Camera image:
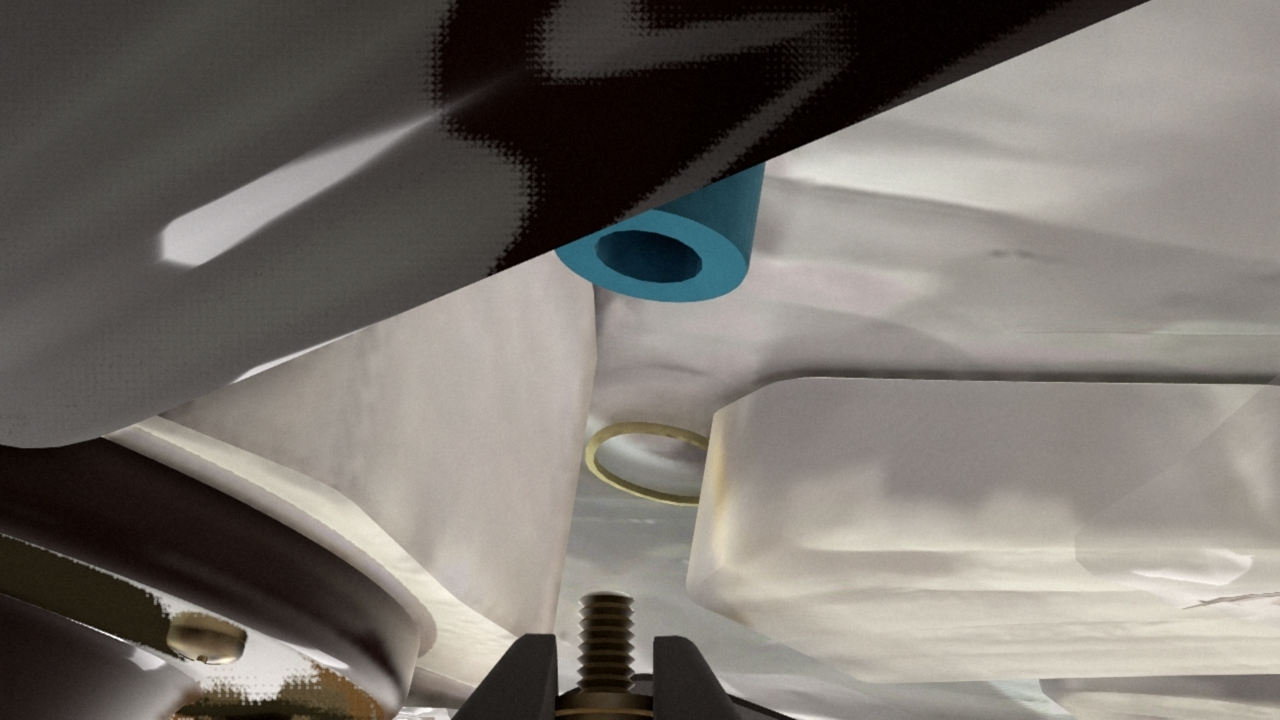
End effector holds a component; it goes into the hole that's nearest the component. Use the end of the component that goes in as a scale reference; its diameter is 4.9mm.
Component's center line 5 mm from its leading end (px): x=606, y=654
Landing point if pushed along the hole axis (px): x=663, y=289

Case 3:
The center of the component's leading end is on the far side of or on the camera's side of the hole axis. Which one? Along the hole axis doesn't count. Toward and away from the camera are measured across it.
Far side

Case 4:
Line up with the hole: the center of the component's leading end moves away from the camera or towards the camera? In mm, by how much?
6.0 mm towards

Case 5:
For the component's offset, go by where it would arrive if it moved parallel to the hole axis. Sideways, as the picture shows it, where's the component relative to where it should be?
Too far right

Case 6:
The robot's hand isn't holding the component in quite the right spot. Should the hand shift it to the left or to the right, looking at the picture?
It should shift it to the left.
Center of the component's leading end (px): x=606, y=595

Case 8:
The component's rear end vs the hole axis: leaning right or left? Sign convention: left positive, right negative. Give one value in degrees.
-10
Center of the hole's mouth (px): x=648, y=257
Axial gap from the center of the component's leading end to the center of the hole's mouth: 29.6 mm
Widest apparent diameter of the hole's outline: 108 px
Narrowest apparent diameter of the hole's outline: 49 px
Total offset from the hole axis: 6.3 mm
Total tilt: 10 degrees
